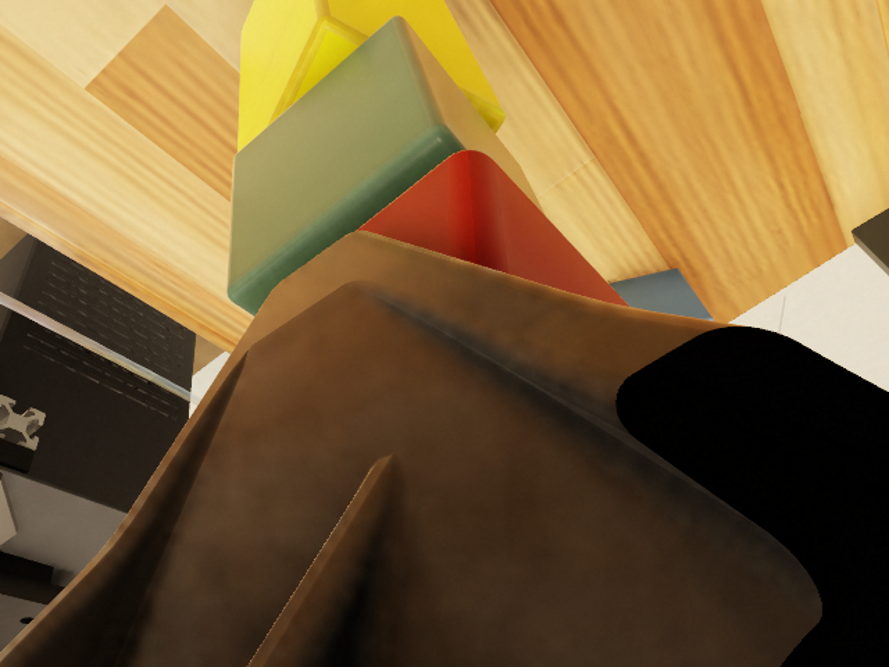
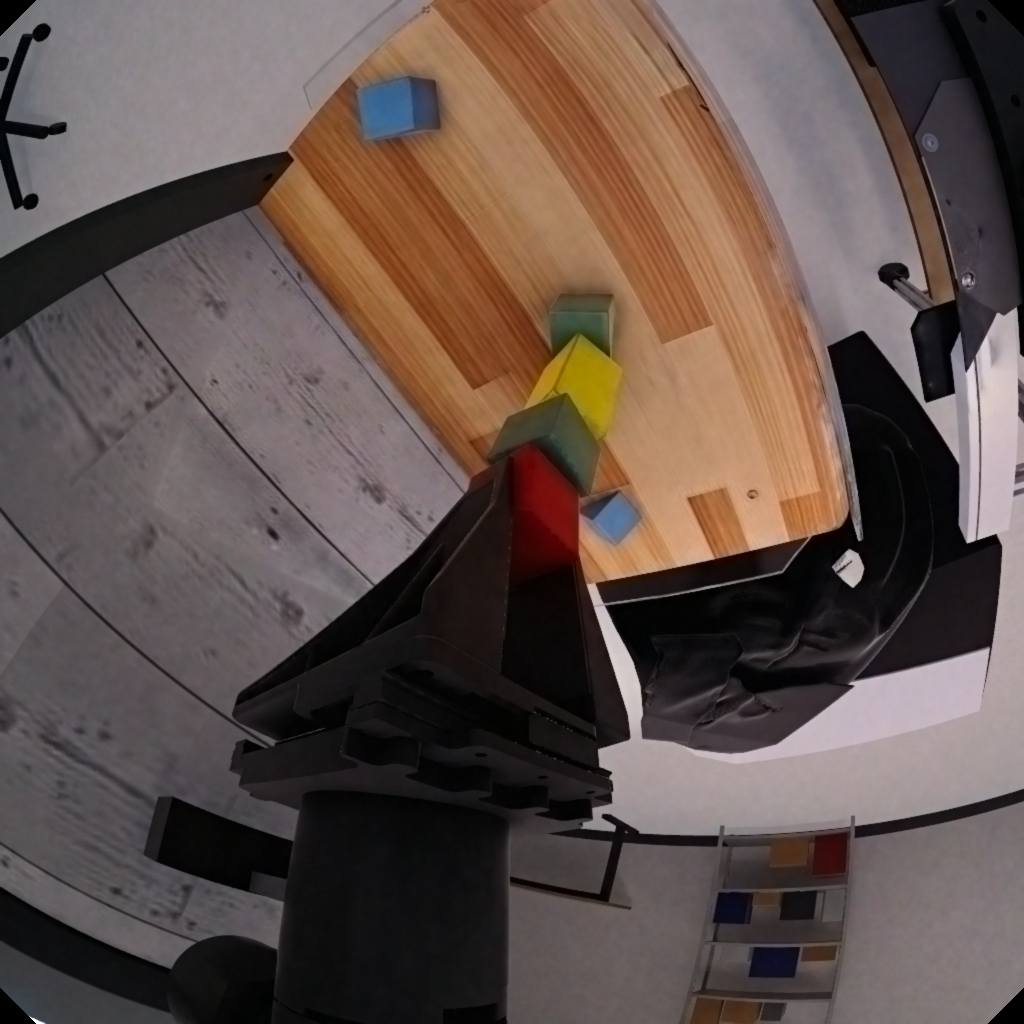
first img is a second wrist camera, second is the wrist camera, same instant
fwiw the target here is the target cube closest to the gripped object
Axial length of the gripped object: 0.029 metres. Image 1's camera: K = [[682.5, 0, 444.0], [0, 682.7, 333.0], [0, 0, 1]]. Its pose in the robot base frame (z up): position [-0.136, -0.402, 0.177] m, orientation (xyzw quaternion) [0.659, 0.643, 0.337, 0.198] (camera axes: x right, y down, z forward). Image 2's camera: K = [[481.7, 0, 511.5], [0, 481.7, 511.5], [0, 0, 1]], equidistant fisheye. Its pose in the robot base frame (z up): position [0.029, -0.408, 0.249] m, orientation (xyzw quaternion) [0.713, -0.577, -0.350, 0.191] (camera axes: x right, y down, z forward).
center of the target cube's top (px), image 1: (416, 298)
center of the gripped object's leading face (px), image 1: (455, 316)
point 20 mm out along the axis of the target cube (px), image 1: (452, 444)
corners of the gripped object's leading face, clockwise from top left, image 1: (254, 307), (472, 133), (649, 324), (443, 438)
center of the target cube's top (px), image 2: (537, 477)
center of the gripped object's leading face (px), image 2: (524, 487)
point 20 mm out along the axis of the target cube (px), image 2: (522, 515)
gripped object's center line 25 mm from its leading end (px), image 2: (518, 540)
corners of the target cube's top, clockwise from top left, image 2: (483, 458), (551, 432), (592, 496), (525, 515)
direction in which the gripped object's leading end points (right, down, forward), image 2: [0.10, -0.72, 0.69]
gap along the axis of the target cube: 5.0 mm
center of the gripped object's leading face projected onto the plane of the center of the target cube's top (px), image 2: (528, 478)
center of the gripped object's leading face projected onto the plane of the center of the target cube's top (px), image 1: (445, 285)
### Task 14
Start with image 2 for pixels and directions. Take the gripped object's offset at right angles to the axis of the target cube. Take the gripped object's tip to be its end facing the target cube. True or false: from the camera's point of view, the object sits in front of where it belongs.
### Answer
False
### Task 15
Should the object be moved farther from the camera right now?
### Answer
No
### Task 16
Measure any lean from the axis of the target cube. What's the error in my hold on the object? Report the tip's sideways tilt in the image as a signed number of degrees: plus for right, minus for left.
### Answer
-10°
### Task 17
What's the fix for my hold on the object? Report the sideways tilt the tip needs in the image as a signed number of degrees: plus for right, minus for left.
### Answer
10°
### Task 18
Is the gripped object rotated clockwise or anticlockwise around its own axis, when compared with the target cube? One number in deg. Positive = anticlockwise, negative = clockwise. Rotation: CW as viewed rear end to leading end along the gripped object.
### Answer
5
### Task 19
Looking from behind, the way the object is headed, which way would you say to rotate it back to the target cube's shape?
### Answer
Clockwise.
